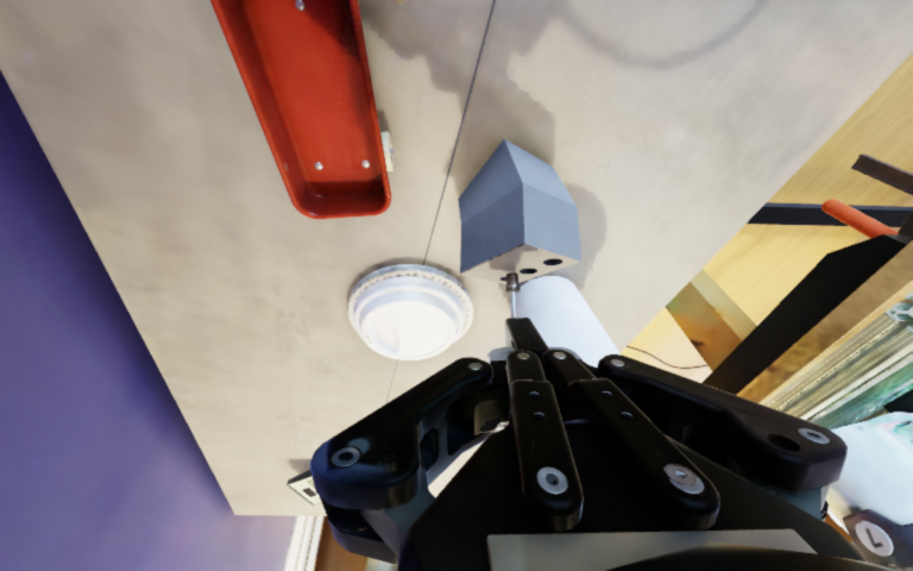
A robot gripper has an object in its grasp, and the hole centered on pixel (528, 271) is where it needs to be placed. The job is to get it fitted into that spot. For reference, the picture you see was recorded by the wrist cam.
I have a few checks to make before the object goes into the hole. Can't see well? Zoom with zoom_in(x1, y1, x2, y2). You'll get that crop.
zoom_in(440, 220, 560, 340)
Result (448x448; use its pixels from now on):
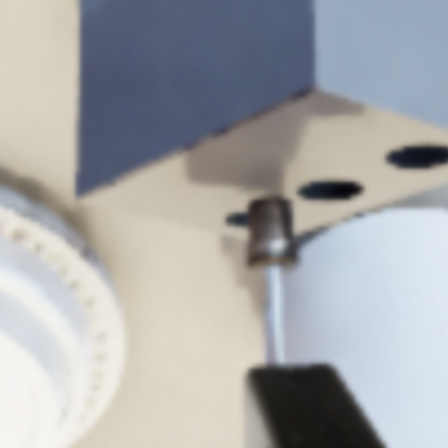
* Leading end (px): (269, 205)
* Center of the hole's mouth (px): (330, 190)
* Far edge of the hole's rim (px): (330, 201)
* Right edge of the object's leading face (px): (292, 203)
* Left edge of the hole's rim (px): (296, 192)
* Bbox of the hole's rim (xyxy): [296, 179, 364, 201]
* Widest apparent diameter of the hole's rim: 68 px
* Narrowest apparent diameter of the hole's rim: 21 px
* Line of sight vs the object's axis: 68°
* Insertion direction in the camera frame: [0.02, -0.96, 0.28]
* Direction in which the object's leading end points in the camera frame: [0.00, -0.94, 0.34]
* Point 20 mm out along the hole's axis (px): (335, 325)
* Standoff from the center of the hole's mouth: 3.1 mm
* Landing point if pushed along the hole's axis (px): (269, 184)
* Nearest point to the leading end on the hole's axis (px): (331, 210)
